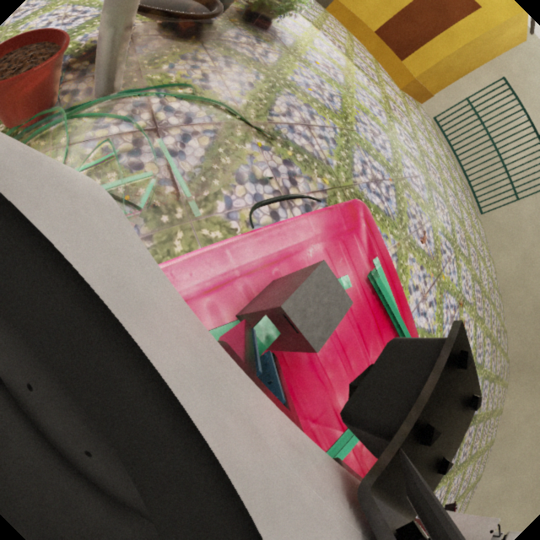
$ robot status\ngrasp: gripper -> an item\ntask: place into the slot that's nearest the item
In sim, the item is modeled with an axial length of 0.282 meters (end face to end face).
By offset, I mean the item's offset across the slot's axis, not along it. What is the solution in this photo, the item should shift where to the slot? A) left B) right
B
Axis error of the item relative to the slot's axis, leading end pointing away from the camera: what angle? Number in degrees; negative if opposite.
4
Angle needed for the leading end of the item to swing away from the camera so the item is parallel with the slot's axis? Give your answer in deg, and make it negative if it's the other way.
-4
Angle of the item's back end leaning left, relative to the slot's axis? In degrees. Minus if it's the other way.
-1
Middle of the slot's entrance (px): (290, 323)
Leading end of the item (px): (273, 324)
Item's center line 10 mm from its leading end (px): (263, 335)
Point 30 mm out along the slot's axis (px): (259, 358)
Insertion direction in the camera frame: [0.63, -0.56, 0.54]
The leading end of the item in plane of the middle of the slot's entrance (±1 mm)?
No
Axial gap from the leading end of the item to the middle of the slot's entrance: 7.4 mm
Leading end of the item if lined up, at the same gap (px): (283, 331)
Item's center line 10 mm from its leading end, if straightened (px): (262, 335)
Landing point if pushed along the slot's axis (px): (280, 316)
